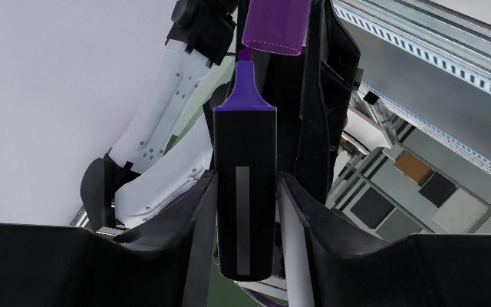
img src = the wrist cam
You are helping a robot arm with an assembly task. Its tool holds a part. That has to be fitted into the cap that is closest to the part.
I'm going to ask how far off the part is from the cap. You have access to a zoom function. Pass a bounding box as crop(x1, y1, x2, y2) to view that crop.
crop(180, 0, 360, 180)
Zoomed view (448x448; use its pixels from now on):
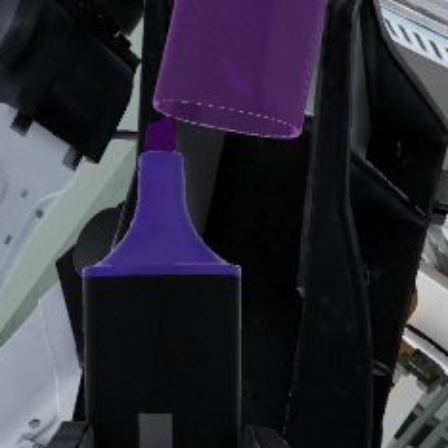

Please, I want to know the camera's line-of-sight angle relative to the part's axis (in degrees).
76 degrees

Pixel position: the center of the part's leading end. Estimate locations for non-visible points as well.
(161, 116)

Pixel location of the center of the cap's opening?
(226, 119)

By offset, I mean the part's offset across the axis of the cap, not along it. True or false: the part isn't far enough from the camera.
True

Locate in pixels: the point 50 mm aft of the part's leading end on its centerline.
(163, 404)

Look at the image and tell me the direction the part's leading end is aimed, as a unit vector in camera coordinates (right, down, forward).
[-0.01, -1.00, -0.07]

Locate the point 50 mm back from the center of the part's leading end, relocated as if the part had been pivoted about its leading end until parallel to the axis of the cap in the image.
(104, 398)

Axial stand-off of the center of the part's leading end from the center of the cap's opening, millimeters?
3 mm

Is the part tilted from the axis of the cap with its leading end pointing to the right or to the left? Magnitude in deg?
left, 12 degrees

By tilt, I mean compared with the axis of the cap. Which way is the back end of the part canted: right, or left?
It's canted right.

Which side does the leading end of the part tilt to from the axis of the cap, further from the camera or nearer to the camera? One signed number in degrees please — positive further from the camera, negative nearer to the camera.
1

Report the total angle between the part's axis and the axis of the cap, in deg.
12 degrees
